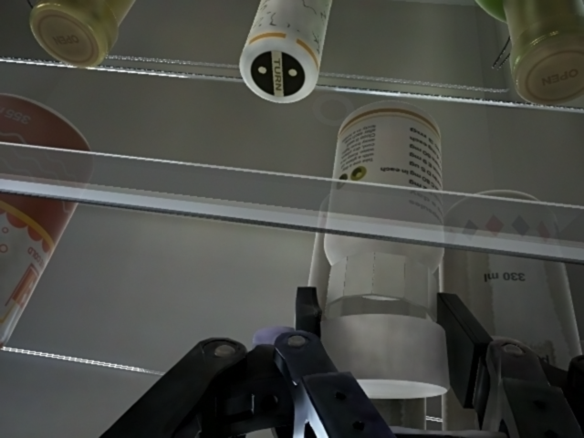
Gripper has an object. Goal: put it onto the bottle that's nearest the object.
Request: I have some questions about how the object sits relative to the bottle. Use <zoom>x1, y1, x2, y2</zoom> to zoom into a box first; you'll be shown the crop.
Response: <zoom>300, 228, 510, 438</zoom>
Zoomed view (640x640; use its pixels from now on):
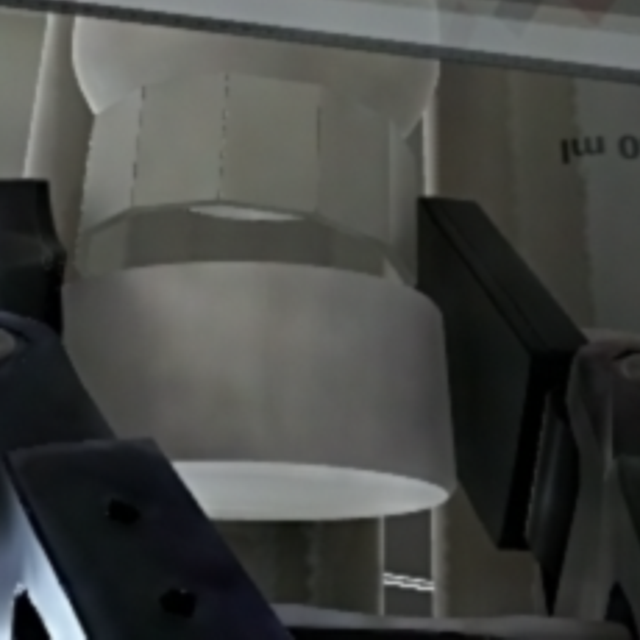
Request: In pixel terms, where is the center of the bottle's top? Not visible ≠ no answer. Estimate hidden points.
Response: x=239, y=276
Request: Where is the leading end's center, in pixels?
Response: x=233, y=317
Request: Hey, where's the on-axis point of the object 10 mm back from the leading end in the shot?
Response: x=236, y=410
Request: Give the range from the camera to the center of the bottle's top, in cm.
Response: 16.6 cm
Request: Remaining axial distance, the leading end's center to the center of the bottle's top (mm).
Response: 5 mm
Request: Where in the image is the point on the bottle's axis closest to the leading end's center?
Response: x=237, y=318
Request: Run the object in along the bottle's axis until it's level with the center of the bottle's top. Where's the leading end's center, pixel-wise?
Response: x=236, y=275
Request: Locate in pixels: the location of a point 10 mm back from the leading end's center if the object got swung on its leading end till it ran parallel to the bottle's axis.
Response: x=227, y=406
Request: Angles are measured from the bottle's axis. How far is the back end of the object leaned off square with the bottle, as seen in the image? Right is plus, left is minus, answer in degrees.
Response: 6°
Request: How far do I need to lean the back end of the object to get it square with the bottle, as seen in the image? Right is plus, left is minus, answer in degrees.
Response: -6°
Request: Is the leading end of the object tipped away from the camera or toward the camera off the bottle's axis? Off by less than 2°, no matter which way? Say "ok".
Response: toward
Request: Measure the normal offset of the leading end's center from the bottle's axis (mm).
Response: 0
